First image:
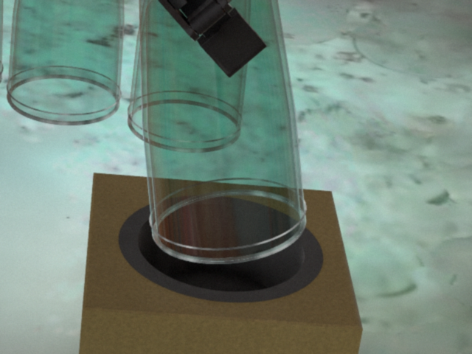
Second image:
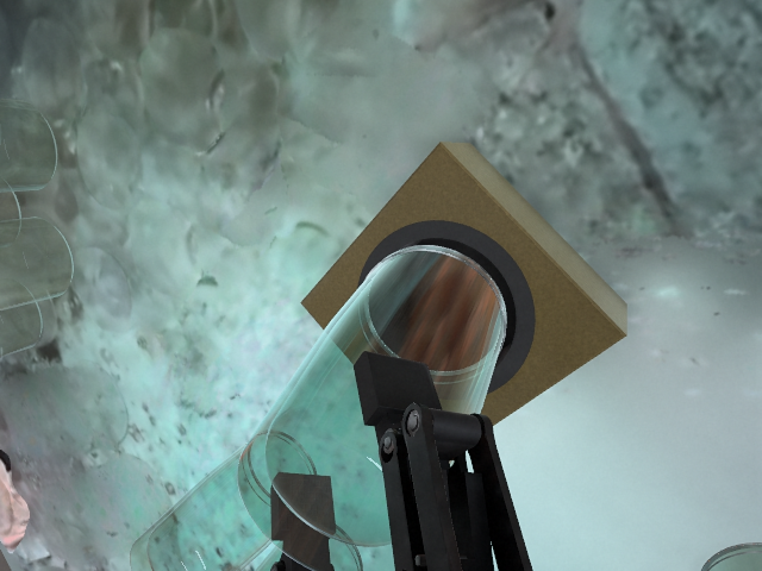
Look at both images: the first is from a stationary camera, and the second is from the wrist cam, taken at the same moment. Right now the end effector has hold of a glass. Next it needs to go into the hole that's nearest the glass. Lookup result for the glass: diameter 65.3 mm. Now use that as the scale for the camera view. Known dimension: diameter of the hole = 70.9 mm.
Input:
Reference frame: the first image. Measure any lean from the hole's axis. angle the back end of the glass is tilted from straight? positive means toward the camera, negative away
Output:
-2°
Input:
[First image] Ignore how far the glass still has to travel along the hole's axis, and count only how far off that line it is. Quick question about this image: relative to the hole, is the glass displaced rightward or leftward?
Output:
It's displaced rightward.
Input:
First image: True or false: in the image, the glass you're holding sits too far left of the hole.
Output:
False
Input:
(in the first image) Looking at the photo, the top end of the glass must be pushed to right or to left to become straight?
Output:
right
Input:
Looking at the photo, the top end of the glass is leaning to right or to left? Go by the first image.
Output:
left
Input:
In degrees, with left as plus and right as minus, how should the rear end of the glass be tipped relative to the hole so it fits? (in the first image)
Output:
-11°
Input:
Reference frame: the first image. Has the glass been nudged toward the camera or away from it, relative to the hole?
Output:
Toward it
